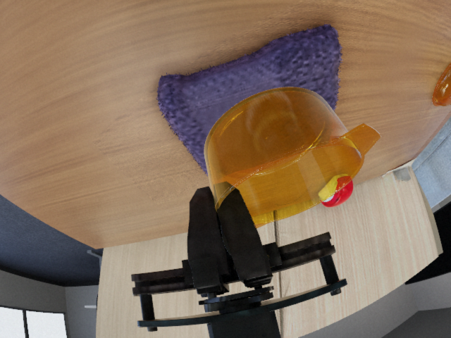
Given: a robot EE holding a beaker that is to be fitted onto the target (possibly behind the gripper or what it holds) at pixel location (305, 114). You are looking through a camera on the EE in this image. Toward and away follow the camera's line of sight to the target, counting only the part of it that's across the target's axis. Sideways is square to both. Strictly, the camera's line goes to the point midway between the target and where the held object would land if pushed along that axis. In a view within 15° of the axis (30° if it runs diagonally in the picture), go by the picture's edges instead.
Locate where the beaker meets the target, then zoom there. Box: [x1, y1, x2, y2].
[180, 30, 410, 260]
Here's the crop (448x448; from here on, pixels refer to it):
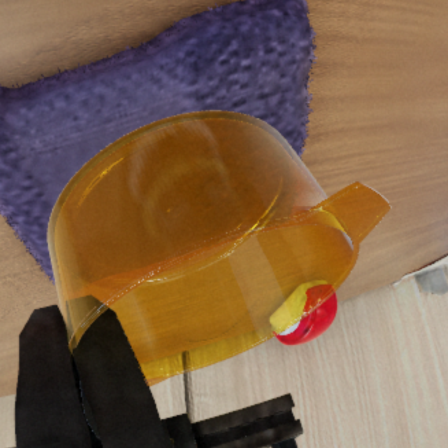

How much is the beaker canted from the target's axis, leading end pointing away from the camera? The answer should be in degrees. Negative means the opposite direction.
-1

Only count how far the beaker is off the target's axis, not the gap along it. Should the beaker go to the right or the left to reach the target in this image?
The right

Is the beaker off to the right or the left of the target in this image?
The left

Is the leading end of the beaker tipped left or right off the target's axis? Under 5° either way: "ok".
ok

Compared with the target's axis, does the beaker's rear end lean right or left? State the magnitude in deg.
left, 1°
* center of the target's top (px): (244, 163)
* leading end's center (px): (174, 210)
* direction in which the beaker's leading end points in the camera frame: [-0.24, -0.83, 0.51]
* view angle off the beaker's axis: 56°
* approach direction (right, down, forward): [-0.24, -0.82, 0.53]
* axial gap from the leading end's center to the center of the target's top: 7.3 mm
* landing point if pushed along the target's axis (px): (166, 193)
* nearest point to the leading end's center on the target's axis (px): (254, 179)
